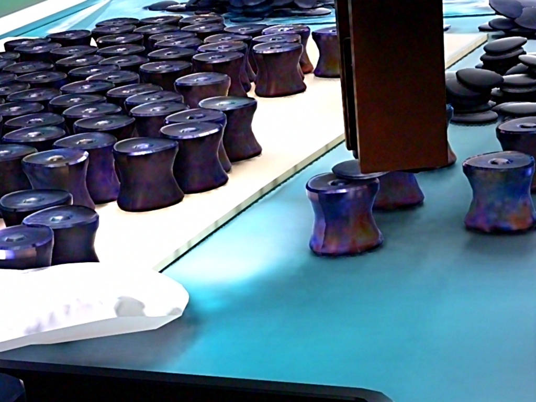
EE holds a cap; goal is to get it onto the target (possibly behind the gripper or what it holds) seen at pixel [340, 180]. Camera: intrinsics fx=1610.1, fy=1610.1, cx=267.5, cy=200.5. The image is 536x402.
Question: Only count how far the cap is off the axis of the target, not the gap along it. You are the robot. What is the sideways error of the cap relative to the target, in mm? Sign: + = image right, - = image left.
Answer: +7.7 mm
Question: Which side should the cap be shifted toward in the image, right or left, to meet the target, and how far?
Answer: Left, 7.7 mm
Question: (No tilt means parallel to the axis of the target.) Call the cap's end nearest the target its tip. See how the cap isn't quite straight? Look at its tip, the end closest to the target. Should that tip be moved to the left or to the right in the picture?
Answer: Left
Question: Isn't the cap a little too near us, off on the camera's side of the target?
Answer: No
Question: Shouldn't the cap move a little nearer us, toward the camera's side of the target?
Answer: Yes
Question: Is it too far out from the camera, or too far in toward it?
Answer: Too far out from the camera, 3.5 mm.
